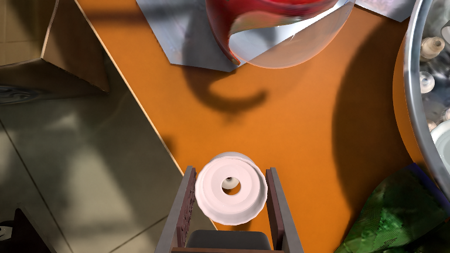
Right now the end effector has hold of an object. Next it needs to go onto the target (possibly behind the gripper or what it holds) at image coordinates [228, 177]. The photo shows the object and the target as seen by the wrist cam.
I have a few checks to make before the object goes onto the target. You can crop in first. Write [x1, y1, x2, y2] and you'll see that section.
[180, 140, 280, 240]
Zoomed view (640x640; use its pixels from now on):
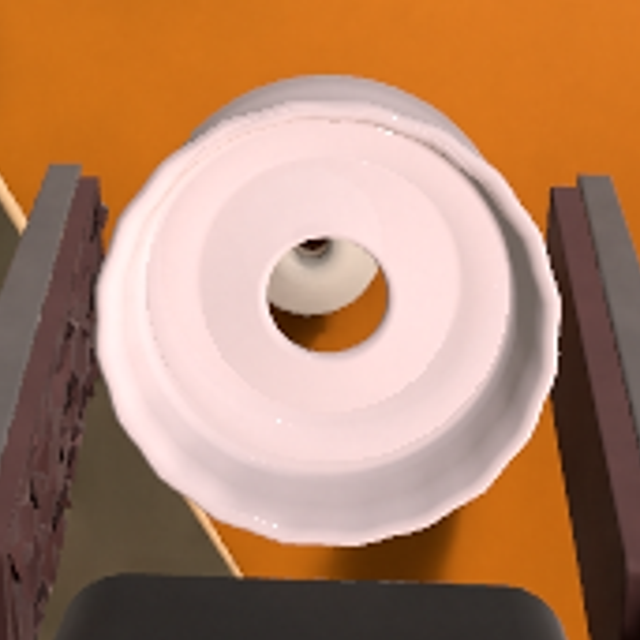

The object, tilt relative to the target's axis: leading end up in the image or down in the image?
Up

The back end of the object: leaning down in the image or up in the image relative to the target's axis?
Down

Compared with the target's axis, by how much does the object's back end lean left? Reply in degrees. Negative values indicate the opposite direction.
0

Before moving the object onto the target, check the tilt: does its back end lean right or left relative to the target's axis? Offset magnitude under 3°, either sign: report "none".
none
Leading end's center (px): (328, 251)
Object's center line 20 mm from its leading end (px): (326, 317)
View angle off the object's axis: 19°
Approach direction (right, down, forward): [0.04, 0.08, 1.00]
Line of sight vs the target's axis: 7°
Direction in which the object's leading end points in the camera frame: [0.04, -0.14, 0.99]

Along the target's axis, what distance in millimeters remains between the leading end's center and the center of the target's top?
Unclear when looking along the axis: about 0 to 8 mm. A side view would help.
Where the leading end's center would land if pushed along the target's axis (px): (329, 245)
